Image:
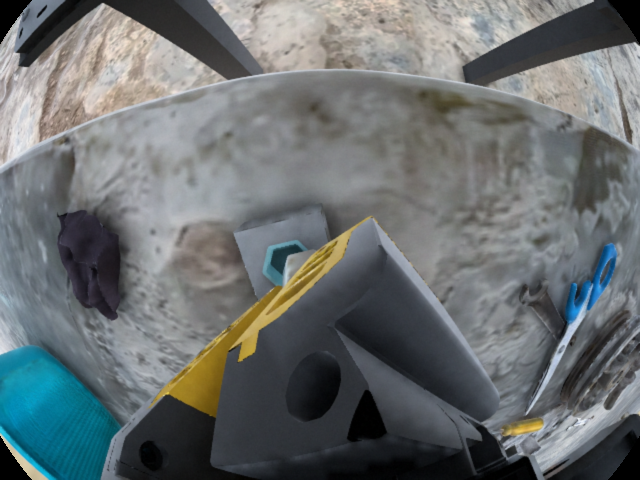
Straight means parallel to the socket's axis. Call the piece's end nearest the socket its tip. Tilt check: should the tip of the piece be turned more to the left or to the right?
right
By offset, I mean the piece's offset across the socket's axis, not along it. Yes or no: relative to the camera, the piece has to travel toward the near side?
No
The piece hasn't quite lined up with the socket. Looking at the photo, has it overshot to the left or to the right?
It has overshot to the right.
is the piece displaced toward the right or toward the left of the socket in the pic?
toward the right
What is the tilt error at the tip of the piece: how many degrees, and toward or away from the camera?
14.9° toward the camera
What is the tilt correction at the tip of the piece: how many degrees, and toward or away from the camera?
14.9° away from the camera
